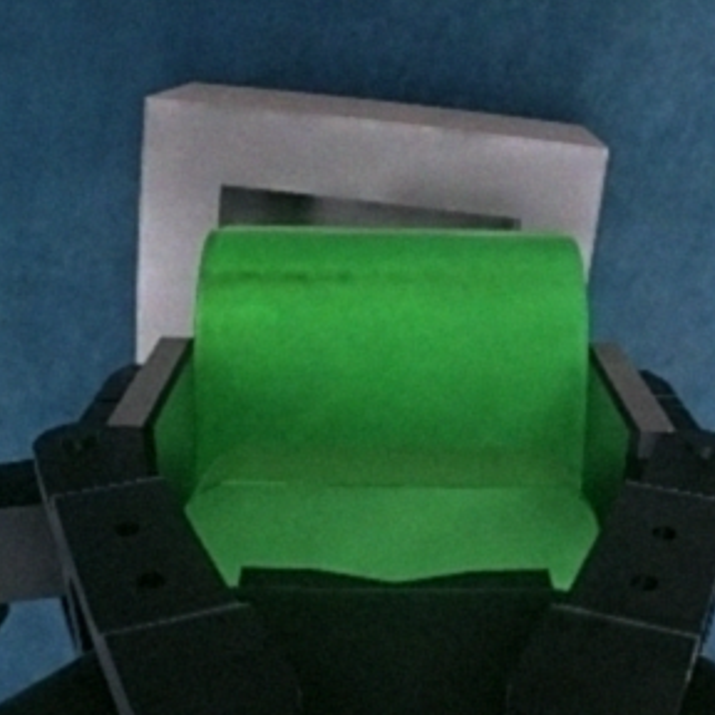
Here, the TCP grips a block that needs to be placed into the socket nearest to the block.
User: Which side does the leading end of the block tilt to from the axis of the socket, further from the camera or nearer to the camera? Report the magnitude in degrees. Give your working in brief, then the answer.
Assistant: If it were straight, the block would be seen about 24° from end-on
It's seen about 13° from end-on
Its back end leans 24 - 13 = 11° nearer to the camera, so its leading end points further from the camera
So: 11° further
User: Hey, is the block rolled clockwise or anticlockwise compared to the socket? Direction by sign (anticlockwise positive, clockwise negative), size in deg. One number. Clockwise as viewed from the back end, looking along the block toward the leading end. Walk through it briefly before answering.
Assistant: Across its leading end, its midline runs from (228, 384) to (546, 389)
Matched to the socket, that would run from (229, 370) to (545, 403)
So it's rolled about 5° anticlockwise
So: 5
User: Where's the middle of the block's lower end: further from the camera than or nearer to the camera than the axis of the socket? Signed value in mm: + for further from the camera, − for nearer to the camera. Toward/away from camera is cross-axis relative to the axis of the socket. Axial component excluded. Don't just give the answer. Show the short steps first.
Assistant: Leading end at (388, 388), socket at (355, 344)
Gap along the axis ≈ 26.4 mm
Pushed straight in, it lands at (395, 341)
Its miss has a component of 10.9 px nearer to the camera
Scale that way ≈ 4.21 px/mm
Offset = 10.9 / 4.21 = 2.6 mm
So: -2.6
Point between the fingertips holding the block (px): (388, 397)
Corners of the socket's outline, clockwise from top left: (220, 184), (521, 219), (480, 487), (207, 453)
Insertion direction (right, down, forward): [0.05, -0.27, 0.96]
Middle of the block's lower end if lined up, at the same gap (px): (342, 391)
